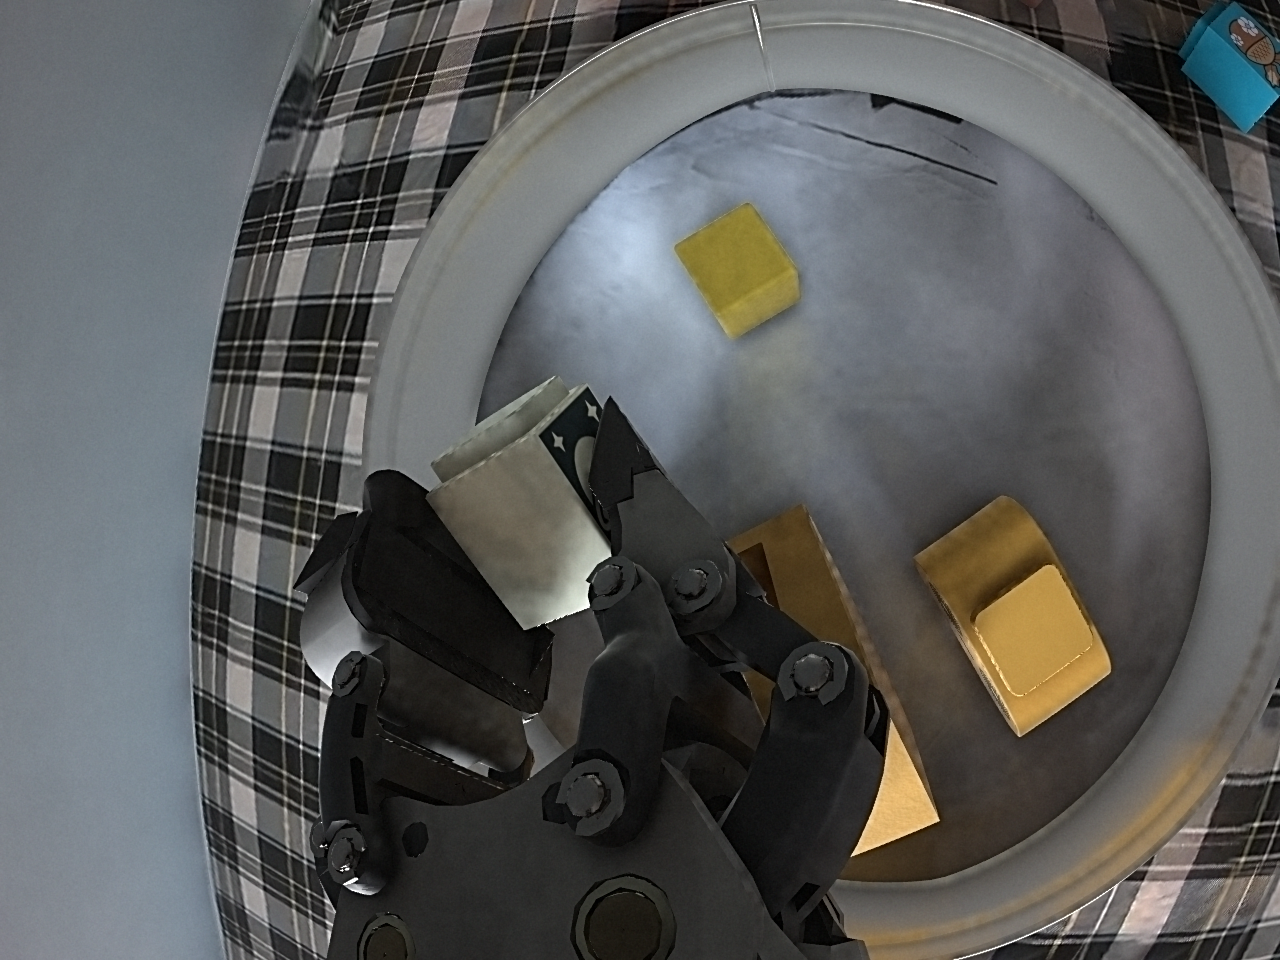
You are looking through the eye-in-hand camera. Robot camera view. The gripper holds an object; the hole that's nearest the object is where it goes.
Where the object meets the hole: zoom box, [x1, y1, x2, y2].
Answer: [380, 340, 1000, 960]
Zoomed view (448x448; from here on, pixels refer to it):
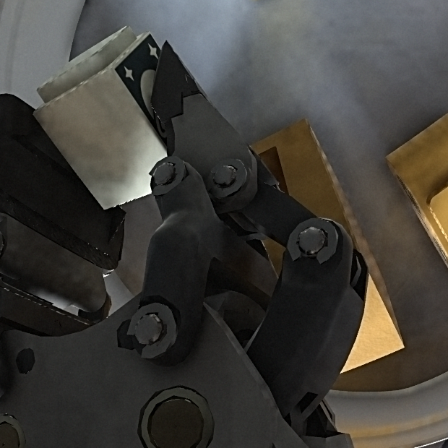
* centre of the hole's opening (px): (238, 192)
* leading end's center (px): (158, 166)
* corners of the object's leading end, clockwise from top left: (137, 156), (210, 124), (187, 180), (103, 210)
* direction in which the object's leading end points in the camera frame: [0.52, 0.81, 0.26]
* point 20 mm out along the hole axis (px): (209, 149)

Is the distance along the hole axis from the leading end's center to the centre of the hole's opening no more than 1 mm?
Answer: no
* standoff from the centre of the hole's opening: 25.2 mm
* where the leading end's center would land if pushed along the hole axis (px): (199, 220)
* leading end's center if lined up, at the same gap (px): (200, 137)

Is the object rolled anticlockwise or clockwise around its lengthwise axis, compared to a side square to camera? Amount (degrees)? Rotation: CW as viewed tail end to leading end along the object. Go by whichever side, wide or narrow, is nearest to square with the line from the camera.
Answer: clockwise, 33.9°

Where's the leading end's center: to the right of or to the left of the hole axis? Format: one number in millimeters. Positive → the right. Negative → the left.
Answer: -16.0

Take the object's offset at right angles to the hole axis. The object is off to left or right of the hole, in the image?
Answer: Left

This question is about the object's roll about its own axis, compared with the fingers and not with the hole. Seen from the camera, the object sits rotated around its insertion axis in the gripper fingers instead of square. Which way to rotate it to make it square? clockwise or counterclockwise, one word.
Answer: counterclockwise

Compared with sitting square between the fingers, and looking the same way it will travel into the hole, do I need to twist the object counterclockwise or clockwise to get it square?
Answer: counterclockwise

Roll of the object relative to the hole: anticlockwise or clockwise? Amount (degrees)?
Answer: clockwise, 11.5°

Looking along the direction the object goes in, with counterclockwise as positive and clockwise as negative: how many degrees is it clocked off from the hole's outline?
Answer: -11.5°

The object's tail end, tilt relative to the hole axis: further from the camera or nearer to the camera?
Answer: further

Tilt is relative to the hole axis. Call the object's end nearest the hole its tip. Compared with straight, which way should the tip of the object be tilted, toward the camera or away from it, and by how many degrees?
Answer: Away from the camera, 5.9°
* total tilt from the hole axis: 6.0°
